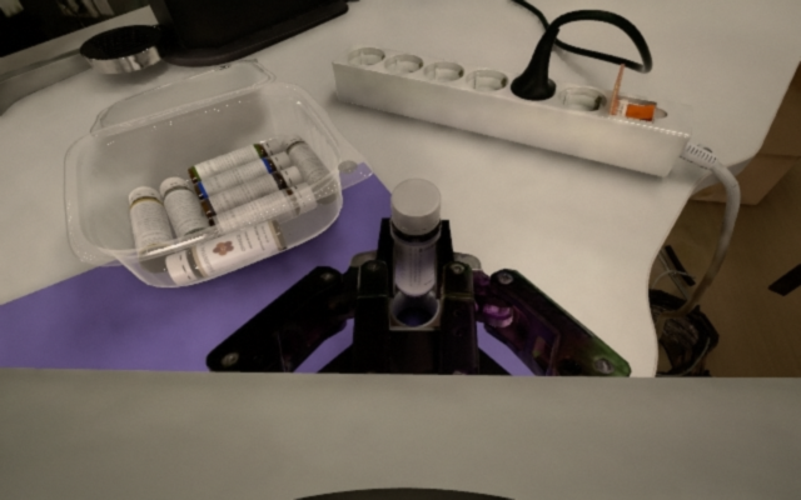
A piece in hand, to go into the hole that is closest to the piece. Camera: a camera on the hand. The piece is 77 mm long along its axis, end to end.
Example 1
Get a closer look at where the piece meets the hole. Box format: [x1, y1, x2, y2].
[300, 130, 540, 370]
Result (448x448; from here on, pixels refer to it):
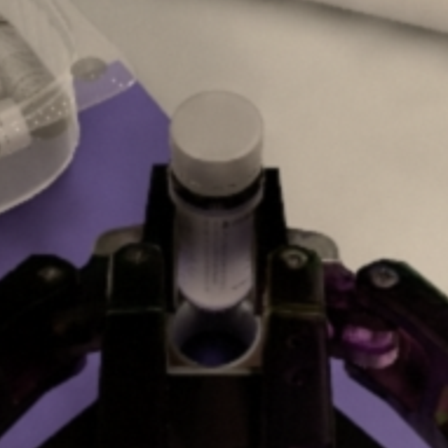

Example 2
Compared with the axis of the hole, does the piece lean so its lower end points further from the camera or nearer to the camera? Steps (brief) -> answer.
Lower end at x=214, y=280
50 mm back along its center line: x=215, y=191
If it were straight, that would be at x=213, y=172
The difference has a component of 18.0 px nearer to the camera
At about 2.89 px/mm, that's 18.0 / 2.89 = 6.2 mm
Its tail end leans asin(6.2 / 50) = 7° that way, so its lower end points further from the camera
Answer: further

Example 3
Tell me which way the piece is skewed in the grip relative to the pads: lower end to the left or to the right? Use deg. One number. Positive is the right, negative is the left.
0

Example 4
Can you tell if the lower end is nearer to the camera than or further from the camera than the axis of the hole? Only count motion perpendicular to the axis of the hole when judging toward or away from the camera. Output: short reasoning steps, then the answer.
Lower end at x=214, y=280, hole at x=214, y=327
Gap along the axis ≈ 12.6 mm
Pushed straight in, it lands at x=215, y=302
Its miss has a component of 25.2 px further from the camera
Scale that way ≈ 2.66 px/mm
Offset = 25.2 / 2.66 = 9.5 mm
Answer: further
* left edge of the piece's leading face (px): x=177, y=280
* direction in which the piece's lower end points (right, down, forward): [0.03, 0.52, 0.85]
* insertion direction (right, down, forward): [0.04, 0.62, 0.78]
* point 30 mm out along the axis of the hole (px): x=214, y=273
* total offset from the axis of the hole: 9.5 mm
